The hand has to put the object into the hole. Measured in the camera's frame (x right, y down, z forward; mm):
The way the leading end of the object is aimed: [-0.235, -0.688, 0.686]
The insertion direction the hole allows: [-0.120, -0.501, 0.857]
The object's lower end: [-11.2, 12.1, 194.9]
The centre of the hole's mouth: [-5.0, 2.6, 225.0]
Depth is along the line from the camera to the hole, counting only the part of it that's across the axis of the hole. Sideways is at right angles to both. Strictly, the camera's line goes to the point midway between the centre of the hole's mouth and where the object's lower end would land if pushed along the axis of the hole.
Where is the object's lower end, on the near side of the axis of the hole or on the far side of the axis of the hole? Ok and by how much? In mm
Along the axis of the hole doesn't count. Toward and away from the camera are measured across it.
8.1 mm to the near side
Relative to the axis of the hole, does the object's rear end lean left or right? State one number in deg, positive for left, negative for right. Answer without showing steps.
-5
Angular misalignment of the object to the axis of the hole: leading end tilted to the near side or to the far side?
near side
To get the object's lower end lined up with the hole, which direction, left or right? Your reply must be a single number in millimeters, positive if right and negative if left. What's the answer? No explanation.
9.0
